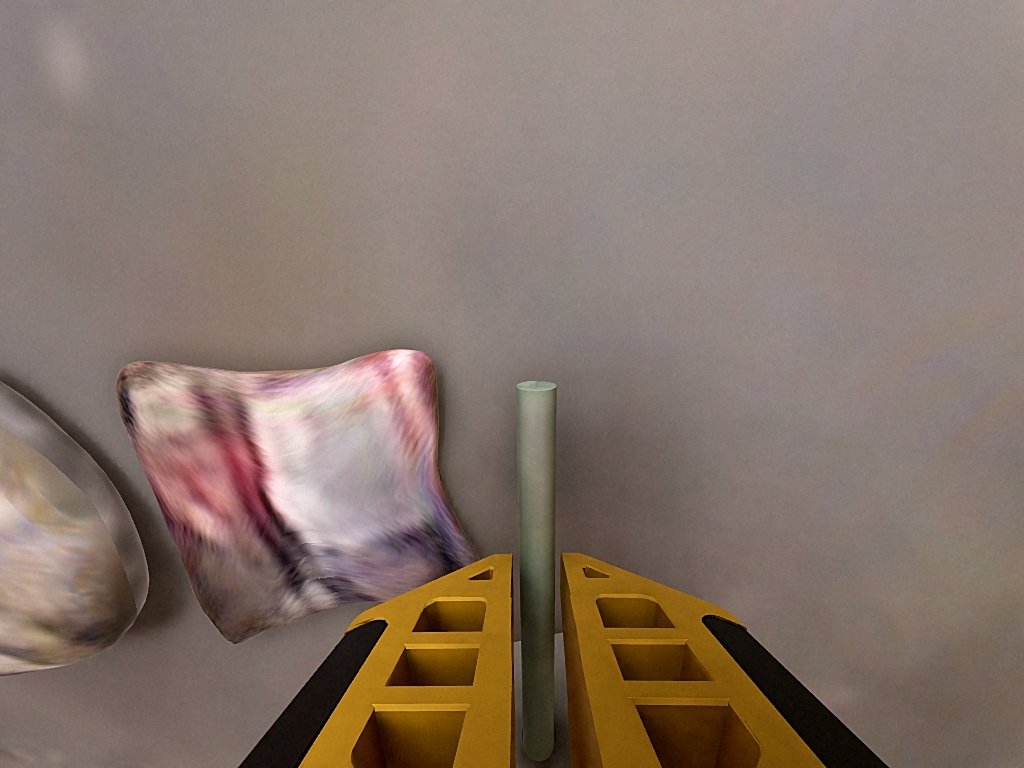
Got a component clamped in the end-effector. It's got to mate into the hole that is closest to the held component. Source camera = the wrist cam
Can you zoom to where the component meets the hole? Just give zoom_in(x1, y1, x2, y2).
zoom_in(460, 618, 610, 768)
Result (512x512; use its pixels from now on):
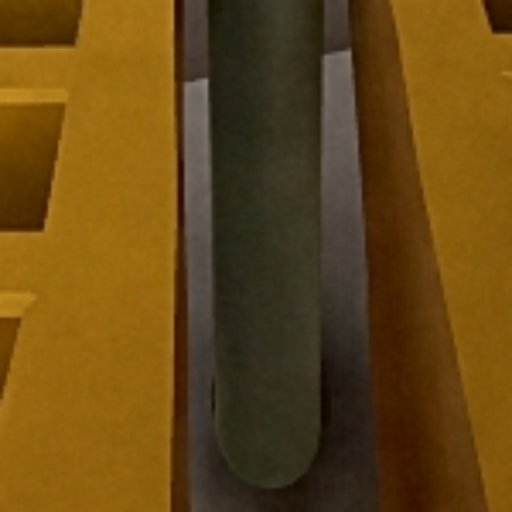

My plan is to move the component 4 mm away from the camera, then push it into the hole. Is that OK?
Not yet. Tilt the component's rear end 5° towards the camera, pivoting on its leading end. Then make that move, and guide it straight in.

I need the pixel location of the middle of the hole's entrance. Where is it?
(270,395)

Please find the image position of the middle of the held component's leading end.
(267,425)

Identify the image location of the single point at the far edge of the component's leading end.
(266,366)

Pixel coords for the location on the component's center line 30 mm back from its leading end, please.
(265,115)

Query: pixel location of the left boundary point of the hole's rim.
(210,393)

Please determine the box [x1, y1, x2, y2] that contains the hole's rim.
[210, 325, 331, 472]

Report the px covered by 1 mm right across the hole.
12.5

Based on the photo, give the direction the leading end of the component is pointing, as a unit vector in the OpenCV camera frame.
[0.02, 0.97, 0.25]

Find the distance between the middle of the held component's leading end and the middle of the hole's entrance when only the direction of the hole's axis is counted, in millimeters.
3 mm

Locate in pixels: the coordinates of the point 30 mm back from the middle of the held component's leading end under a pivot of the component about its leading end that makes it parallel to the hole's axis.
(262,151)
